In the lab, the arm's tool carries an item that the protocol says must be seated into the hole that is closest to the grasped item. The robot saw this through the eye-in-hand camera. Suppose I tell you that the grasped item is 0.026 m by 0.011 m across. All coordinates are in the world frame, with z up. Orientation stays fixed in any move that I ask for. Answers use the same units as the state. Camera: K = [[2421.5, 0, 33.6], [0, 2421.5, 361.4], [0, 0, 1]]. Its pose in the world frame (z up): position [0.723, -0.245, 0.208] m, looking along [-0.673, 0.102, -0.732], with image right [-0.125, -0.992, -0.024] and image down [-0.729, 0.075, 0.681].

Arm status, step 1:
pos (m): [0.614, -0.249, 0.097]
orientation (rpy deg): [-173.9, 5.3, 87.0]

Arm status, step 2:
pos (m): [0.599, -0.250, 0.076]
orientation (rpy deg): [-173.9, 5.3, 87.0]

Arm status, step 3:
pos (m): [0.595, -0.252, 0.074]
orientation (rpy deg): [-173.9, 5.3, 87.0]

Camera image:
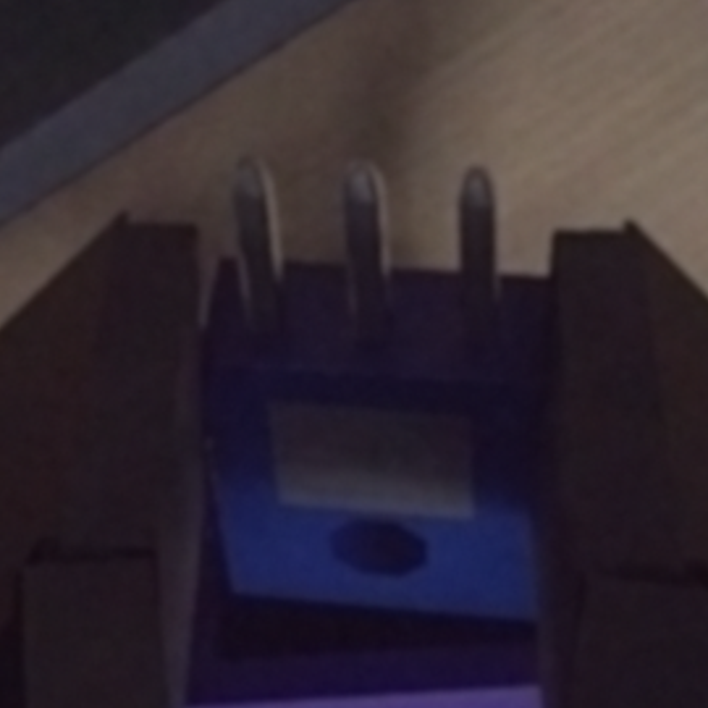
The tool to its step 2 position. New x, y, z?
[0.599, -0.250, 0.076]
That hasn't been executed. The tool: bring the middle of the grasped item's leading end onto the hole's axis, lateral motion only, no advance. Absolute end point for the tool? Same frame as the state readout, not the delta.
[0.595, -0.252, 0.076]
